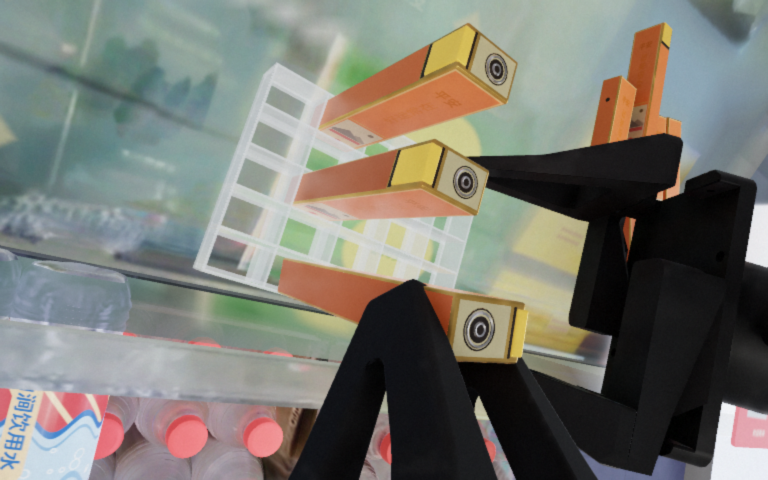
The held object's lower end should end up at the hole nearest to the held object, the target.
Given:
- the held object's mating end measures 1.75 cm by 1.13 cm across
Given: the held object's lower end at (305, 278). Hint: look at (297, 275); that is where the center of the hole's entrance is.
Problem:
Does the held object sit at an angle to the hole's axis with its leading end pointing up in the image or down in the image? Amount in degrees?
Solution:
Up, 1°
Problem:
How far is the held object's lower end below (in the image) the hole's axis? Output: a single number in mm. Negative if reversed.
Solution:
+0.3
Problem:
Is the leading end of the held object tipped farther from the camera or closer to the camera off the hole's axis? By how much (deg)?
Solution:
0°
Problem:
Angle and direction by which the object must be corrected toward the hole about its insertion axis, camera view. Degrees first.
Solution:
9° clockwise
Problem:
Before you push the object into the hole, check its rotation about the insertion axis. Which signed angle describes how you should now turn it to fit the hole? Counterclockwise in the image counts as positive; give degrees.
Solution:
-9°
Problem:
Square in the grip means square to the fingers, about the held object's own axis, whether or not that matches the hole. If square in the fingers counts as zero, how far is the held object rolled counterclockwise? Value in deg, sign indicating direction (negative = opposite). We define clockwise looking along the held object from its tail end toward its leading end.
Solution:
+12
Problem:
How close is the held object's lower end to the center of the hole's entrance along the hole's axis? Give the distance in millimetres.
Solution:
6.7 mm
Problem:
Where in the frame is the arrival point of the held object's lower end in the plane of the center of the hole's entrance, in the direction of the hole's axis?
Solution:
(297, 276)
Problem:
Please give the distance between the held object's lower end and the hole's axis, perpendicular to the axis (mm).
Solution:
0.4 mm
